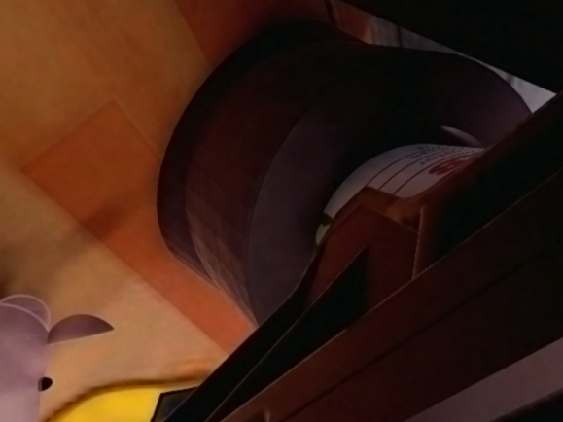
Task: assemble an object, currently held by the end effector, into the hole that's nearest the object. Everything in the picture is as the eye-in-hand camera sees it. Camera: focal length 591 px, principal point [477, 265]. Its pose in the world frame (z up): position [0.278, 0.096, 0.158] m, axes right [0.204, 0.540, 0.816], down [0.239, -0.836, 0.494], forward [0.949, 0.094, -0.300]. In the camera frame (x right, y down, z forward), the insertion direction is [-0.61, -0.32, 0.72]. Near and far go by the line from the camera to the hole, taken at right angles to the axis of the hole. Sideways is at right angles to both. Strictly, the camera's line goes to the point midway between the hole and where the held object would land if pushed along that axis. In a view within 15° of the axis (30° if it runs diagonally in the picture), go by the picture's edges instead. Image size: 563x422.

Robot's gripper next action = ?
Swing the object's tail end 14° away from the viewer, pivoting on its leading end. Shift the object 4.9 mm toward the top of the picture and 4.9 mm away from the viewer. Then guide it straight in.

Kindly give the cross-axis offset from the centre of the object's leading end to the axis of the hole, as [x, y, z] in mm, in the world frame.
[3.8, 5.4, 2.1]

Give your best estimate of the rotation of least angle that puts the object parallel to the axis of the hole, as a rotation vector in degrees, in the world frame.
[-1, 14, 0]

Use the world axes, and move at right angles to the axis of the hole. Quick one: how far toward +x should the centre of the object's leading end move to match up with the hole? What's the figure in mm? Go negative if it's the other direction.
3.8

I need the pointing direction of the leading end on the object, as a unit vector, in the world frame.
[0.68, 0.02, -0.73]

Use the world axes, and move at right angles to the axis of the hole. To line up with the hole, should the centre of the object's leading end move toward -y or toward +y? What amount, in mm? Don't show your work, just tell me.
5.4 mm +y

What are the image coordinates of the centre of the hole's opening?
[426, 239]

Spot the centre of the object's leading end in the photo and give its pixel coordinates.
[425, 257]

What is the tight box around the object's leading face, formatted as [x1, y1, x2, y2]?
[311, 143, 521, 362]

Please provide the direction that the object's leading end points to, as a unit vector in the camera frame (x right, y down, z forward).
[-0.45, -0.21, 0.87]

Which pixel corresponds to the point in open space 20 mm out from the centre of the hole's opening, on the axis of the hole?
[464, 259]

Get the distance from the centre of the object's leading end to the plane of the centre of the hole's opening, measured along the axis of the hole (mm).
10.0

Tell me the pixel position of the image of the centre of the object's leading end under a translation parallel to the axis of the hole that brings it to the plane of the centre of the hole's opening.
[407, 247]

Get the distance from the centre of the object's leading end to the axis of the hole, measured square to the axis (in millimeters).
6.9
